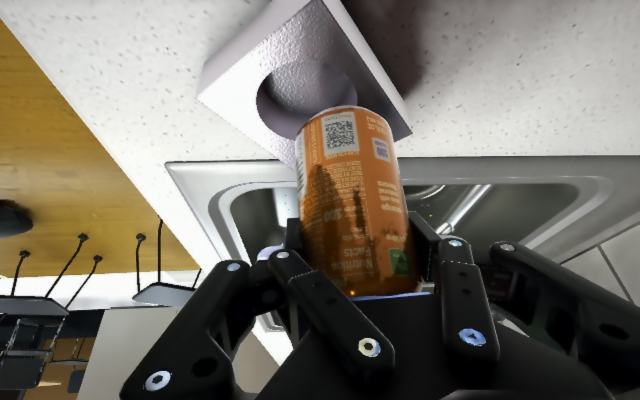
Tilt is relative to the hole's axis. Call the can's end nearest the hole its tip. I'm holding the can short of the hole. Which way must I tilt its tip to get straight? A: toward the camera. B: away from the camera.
B

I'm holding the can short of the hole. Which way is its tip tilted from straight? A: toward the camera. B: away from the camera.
A

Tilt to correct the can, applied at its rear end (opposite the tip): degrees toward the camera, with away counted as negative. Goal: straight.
9°

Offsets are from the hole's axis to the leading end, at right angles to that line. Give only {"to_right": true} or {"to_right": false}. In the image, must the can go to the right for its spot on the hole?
{"to_right": false}

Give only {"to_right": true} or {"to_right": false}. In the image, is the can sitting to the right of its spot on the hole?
{"to_right": true}

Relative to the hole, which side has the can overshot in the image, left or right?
Right

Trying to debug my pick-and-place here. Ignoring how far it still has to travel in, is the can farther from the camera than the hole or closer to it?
Farther

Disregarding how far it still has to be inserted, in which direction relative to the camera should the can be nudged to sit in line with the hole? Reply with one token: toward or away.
toward

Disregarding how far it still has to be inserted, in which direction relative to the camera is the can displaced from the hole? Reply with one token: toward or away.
away
